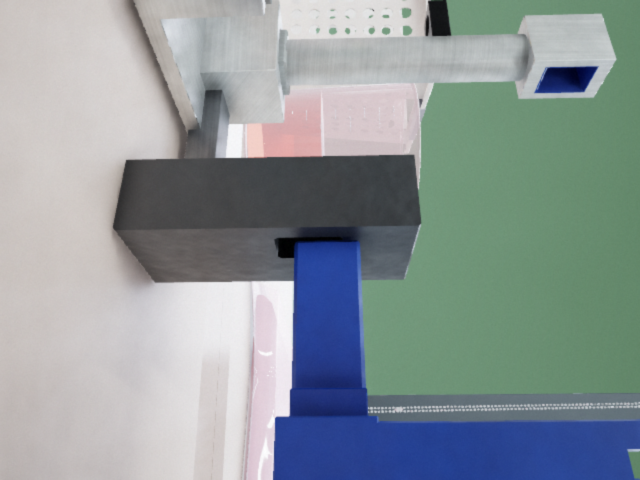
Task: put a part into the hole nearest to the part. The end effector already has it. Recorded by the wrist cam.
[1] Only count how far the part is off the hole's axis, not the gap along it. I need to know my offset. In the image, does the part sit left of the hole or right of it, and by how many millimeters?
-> Right of it, 5.1 mm
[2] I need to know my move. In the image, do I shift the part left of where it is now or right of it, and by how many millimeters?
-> Left of it, 5.1 mm
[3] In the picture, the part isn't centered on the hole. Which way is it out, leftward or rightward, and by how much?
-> Rightward, 5.1 mm
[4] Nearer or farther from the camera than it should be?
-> nearer
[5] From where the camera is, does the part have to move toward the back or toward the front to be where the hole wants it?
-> back
